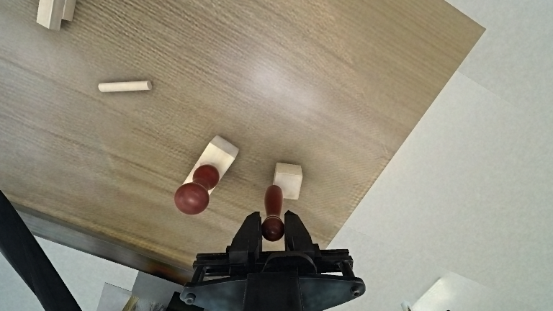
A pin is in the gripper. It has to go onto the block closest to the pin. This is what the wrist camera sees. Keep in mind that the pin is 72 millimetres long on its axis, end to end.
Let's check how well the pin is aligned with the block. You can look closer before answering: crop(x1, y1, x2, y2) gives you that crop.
crop(220, 150, 330, 260)
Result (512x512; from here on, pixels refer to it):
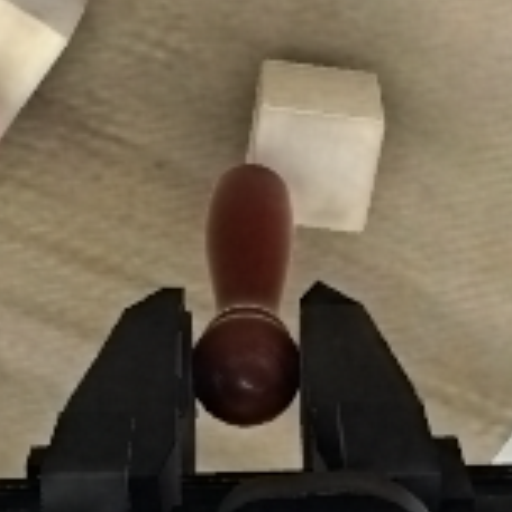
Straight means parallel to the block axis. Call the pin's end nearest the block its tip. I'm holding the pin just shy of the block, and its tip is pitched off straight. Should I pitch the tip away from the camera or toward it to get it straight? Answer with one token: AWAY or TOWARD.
TOWARD
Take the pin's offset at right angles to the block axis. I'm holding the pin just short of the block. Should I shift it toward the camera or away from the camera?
I should shift it toward the camera.
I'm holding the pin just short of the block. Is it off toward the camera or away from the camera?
It's off away from the camera.
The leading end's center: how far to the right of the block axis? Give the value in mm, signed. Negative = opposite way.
-14
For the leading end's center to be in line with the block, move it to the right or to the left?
right
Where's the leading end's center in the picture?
(250, 198)
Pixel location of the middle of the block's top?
(313, 172)
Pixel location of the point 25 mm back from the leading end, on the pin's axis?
(248, 253)
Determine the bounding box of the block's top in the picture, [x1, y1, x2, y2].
[241, 106, 386, 235]
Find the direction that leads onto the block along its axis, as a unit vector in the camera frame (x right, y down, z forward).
[-0.01, -0.35, 0.94]
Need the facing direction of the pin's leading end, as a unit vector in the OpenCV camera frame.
[0.00, -0.29, 0.96]
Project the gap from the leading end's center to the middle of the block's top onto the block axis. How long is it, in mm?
2 mm
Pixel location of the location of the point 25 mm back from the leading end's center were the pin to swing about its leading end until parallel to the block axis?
(249, 260)
